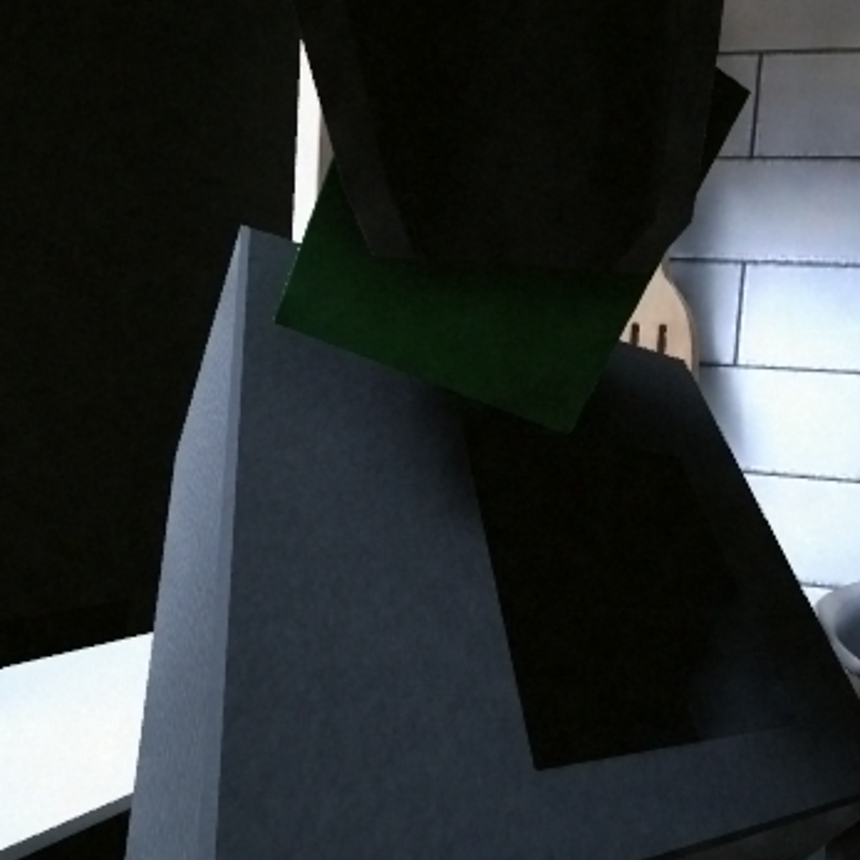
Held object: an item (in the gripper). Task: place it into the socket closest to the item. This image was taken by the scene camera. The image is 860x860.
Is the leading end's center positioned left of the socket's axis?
yes
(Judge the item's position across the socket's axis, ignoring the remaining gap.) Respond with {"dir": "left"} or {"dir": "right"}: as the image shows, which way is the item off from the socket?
{"dir": "left"}
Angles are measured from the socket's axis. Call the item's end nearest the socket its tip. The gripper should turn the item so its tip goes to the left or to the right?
So the tip goes to the left.
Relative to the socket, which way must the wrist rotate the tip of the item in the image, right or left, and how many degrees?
Left, 3 degrees
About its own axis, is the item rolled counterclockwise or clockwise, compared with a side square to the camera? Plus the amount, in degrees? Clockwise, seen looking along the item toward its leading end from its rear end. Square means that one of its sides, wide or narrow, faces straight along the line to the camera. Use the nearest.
1 degree counterclockwise
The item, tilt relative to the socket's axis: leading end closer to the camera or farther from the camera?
closer
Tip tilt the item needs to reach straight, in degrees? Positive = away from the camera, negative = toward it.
+11°
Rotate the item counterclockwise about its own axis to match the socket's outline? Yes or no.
yes
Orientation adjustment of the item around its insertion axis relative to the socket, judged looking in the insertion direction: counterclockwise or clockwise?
counterclockwise
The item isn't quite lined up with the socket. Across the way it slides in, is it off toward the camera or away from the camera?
away
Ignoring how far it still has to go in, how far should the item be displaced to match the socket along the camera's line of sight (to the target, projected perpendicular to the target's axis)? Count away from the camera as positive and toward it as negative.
-16 mm
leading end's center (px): [457, 320]
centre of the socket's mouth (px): [627, 568]
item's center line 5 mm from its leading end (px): [474, 283]
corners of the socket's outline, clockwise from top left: [460, 417], [678, 457], [799, 724], [535, 770]
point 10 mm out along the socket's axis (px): [672, 511]
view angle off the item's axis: 70 degrees
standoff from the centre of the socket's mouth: 7 mm
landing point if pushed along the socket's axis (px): [435, 367]
